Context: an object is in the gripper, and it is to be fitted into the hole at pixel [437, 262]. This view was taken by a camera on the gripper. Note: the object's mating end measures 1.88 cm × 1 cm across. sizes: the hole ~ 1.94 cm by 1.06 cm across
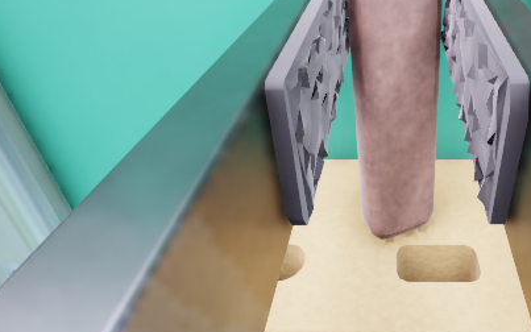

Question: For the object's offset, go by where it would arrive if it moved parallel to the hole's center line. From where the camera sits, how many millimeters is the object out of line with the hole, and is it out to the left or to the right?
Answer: 10.0 mm, to the left
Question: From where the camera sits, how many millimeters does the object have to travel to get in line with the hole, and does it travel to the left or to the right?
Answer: 10.0 mm, to the right
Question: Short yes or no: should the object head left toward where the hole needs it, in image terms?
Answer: No
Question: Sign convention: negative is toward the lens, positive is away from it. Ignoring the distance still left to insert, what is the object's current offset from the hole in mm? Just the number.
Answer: 11.5
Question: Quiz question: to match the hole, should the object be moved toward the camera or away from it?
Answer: Toward it
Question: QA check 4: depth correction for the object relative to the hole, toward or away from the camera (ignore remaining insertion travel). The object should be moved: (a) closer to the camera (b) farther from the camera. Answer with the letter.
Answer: a
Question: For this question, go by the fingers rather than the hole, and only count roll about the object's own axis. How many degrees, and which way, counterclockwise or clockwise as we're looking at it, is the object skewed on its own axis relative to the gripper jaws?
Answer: 25 degrees counterclockwise
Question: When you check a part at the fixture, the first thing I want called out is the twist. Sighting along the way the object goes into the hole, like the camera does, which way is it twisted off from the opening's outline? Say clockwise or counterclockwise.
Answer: counterclockwise
